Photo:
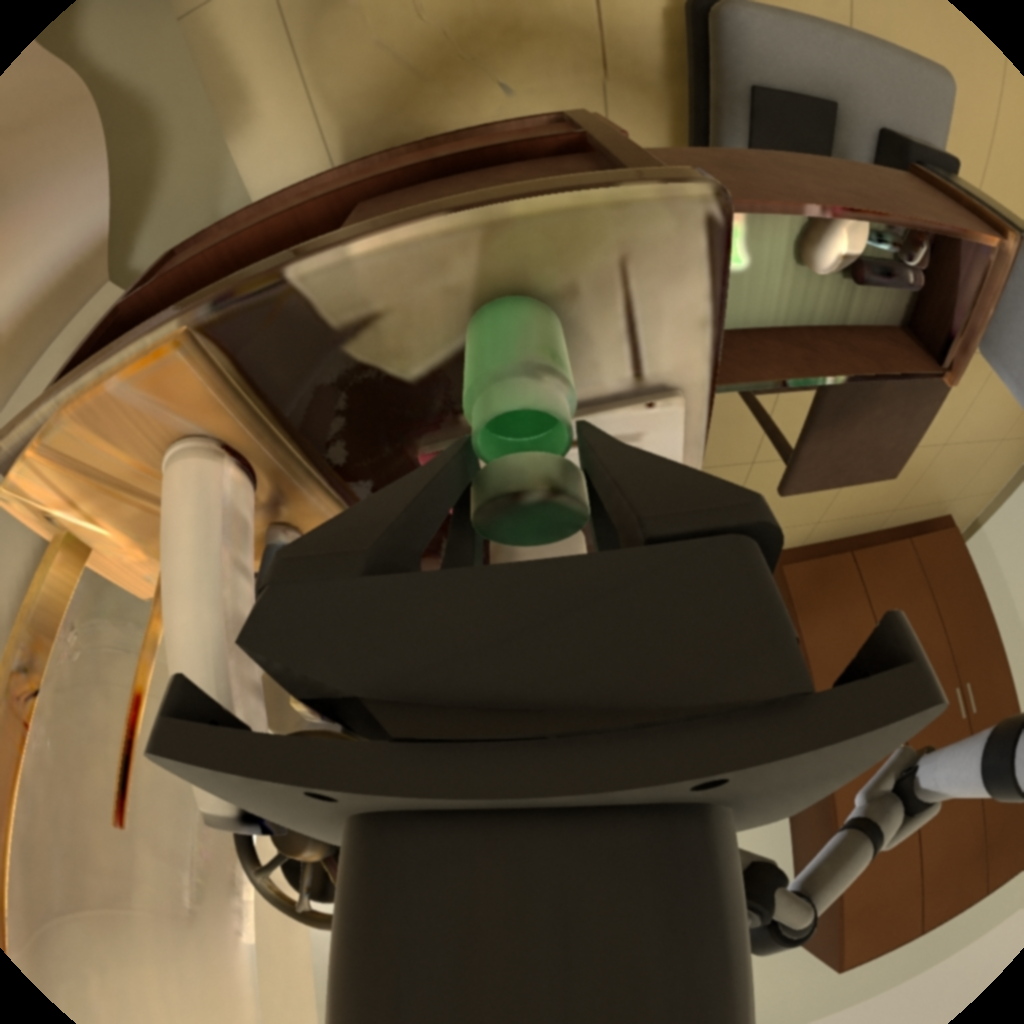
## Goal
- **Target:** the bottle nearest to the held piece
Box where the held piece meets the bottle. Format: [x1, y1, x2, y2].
[410, 370, 630, 590]
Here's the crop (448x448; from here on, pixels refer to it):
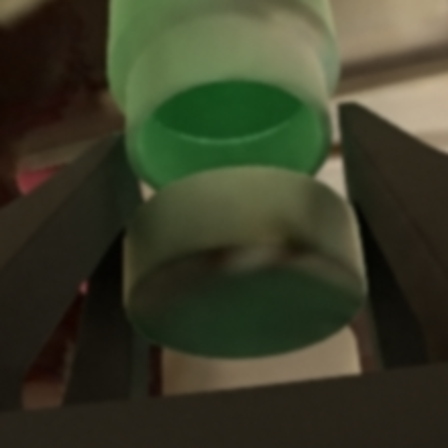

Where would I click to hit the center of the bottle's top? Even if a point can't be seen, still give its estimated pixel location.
(230, 148)

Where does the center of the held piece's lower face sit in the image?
(241, 234)

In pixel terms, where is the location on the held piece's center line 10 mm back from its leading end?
(246, 302)

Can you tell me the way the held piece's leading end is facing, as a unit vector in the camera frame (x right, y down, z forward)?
[-0.04, -0.87, 0.50]

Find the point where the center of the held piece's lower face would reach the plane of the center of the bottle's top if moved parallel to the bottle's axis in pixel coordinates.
(239, 213)

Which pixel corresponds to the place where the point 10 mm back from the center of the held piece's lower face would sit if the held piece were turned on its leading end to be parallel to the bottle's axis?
(246, 299)

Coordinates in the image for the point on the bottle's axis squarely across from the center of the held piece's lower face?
(231, 170)

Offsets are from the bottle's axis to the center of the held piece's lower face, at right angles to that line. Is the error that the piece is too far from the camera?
Yes

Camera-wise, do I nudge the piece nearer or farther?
nearer

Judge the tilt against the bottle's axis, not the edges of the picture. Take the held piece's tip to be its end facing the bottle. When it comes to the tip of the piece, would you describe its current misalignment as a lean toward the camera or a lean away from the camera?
Toward

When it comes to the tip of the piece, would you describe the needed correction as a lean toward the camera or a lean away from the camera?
Away
